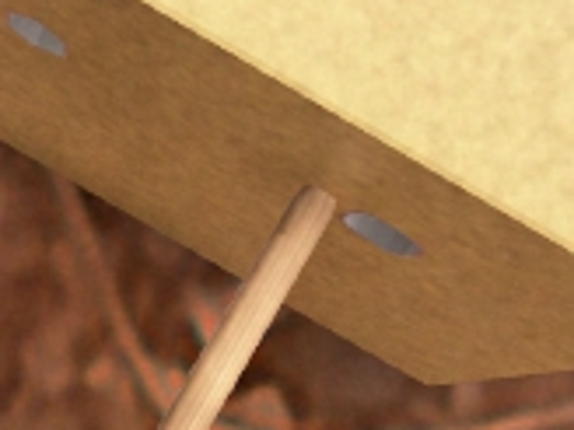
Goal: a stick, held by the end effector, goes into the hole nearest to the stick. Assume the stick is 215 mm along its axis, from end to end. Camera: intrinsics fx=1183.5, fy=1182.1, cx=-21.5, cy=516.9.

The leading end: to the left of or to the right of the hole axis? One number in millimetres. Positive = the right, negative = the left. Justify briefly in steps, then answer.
Leading end at [318, 195], hole at [381, 234]
Gap along the axis ≈ 0.9 mm
Pushed straight in, it lands at [322, 188]
Its miss has a component of 73.6 px to the left
Scale that way ≈ 8.22 px/mm
Offset = 73.6 / 8.22 = 9.0 mm
Answer: -9.0

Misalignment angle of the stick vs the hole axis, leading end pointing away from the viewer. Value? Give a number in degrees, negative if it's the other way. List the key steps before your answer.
If it were straight, the stick would be seen about 72° from end-on
It's seen about 69° from end-on
Its back end leans 72 - 69 = 3° toward the viewer, so its leading end points away from the viewer
Answer: 3

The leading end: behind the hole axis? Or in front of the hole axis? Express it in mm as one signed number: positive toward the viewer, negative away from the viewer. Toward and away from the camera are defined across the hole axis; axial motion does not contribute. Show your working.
Leading end at [318, 195], hole at [381, 234]
Gap along the axis ≈ 0.9 mm
Pushed straight in, it lands at [322, 188]
Its miss has a component of 15.1 px toward the viewer
Scale that way ≈ 2.61 px/mm
Offset = 15.1 / 2.61 = 5.8 mm
Answer: 5.8

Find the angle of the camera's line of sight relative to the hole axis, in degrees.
73°

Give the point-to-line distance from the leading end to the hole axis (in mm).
10.7 mm
